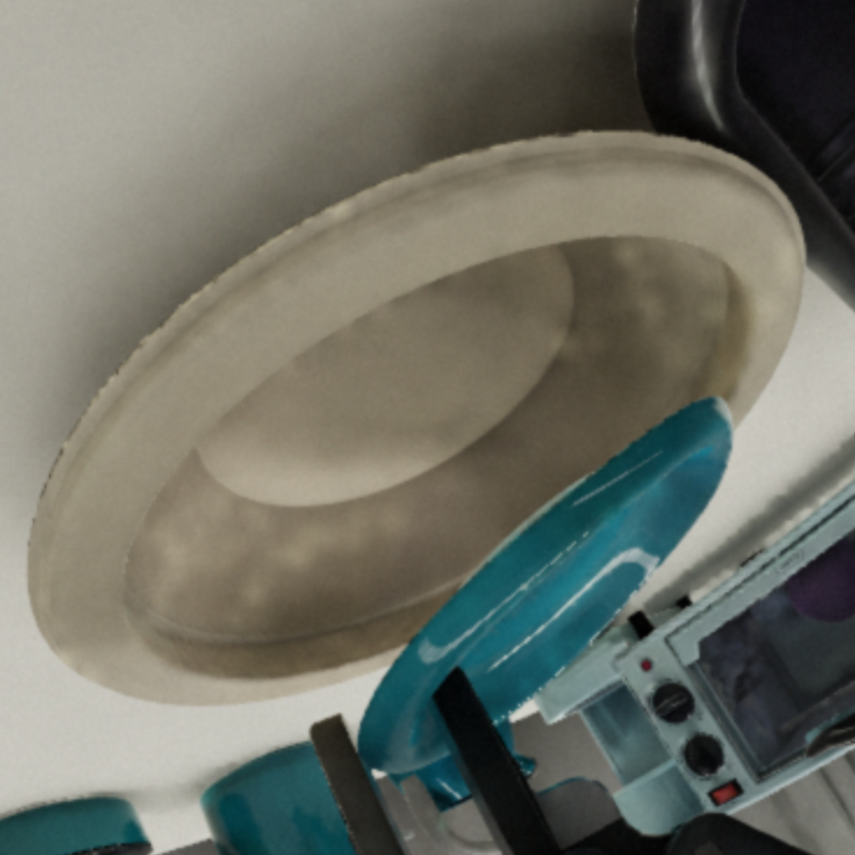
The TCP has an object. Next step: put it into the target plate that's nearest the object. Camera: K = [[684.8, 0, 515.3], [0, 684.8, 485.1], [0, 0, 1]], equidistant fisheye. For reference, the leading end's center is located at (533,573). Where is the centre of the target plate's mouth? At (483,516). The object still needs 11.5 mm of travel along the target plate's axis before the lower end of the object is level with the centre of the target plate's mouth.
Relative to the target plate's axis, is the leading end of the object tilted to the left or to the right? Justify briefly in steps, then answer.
Leading end at (533,573)
10 mm back along its center line: (568,607)
If it were straight, that would be at (558,615)
The difference has a component of 11.6 px to the right
At about 5.06 px/mm, that's 11.6 / 5.06 = 2.3 mm
Its back end leans asin(2.3 / 10) = 13° that way, so its leading end points to the left
So: Left

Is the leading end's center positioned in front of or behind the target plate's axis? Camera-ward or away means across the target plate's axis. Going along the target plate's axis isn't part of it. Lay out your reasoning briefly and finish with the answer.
Leading end at (533,573), target plate at (483,516)
Gap along the axis ≈ 11.5 mm
Pushed straight in, it lands at (506,527)
Its miss has a component of 21.7 px away from the viewer
Scale that way ≈ 1.75 px/mm
Offset = 21.7 / 1.75 = 12.4 mm
So: Behind

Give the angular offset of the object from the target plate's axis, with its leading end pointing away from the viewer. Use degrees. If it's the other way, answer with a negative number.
1

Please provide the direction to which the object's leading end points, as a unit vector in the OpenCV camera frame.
[-0.67, -0.64, 0.37]

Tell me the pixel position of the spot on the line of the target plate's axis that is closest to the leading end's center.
(512,566)
